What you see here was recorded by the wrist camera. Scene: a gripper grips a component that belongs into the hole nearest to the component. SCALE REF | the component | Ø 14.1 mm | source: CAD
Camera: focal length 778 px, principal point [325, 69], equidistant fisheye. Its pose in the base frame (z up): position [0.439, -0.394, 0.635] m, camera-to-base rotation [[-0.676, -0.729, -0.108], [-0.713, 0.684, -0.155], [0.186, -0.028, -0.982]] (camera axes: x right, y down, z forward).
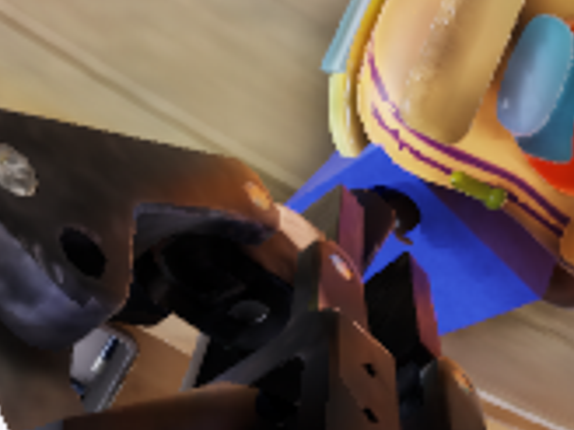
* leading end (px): [368, 210]
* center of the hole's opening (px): [391, 210]
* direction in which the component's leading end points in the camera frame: [0.46, -0.53, 0.71]
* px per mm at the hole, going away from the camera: 2.6
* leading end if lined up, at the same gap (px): [376, 234]
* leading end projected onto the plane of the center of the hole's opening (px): [384, 185]

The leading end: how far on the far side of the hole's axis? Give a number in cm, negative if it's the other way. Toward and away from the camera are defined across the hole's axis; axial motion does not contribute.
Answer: -0.65

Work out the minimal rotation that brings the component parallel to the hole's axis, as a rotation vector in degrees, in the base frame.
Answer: [0, 0, 0]

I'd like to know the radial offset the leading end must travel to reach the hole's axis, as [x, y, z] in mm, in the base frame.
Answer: [-6.6, 2.6, -3.5]

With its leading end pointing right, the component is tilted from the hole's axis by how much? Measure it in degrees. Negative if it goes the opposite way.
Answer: 0.2
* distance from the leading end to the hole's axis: 0.79 cm
